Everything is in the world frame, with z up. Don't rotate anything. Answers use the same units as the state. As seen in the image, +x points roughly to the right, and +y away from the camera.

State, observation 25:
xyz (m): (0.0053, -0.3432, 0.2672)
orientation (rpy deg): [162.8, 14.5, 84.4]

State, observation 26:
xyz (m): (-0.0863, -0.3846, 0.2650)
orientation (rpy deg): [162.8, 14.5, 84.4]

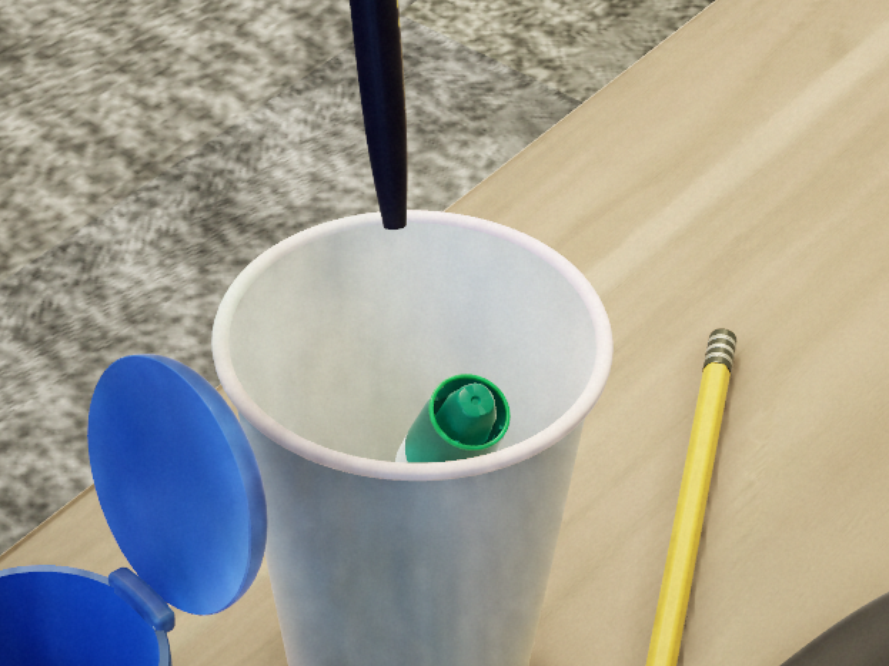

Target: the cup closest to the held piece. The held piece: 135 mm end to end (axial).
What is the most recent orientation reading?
[162.8, 14.5, 84.4]
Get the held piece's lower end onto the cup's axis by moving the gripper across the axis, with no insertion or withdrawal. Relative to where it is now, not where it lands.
(0.0048, -0.0037, 0.0000)
